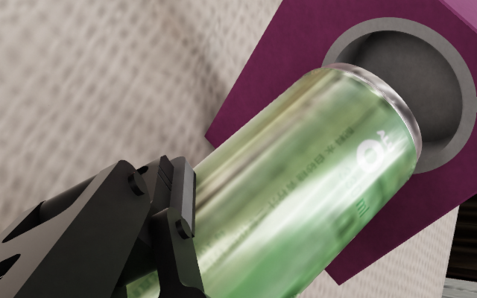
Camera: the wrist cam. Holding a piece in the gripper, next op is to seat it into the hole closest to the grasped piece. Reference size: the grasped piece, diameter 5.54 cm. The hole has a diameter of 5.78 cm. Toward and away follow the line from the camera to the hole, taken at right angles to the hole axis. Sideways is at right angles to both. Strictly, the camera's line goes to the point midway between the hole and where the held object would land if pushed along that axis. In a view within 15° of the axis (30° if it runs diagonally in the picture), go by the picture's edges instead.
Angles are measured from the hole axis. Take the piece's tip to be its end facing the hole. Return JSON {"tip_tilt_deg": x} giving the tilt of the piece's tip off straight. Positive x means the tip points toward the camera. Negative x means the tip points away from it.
{"tip_tilt_deg": 23}

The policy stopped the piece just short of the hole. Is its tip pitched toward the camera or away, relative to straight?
Its tip is pitched toward the camera.

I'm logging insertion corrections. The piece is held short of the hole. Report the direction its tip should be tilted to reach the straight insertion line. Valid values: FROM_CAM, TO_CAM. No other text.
FROM_CAM

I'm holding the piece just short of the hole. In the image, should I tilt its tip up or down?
Down
